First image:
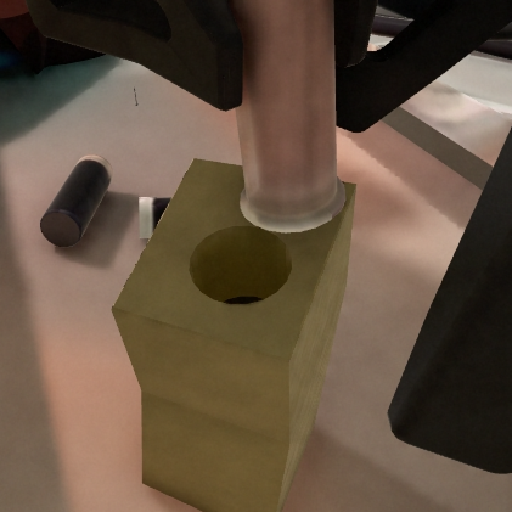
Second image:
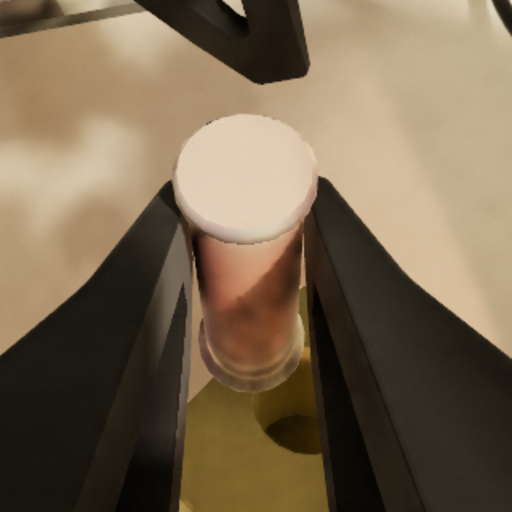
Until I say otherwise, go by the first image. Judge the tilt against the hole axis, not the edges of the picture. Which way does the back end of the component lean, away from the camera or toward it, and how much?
Away from the camera, 8.9 degrees.
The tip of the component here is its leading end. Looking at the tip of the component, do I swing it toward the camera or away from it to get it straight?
Away
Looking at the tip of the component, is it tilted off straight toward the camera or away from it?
Toward
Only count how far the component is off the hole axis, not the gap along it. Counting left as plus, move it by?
10.3 mm
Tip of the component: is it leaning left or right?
Right.
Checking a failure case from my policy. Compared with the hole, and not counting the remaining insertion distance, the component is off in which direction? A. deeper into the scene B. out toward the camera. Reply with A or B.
A
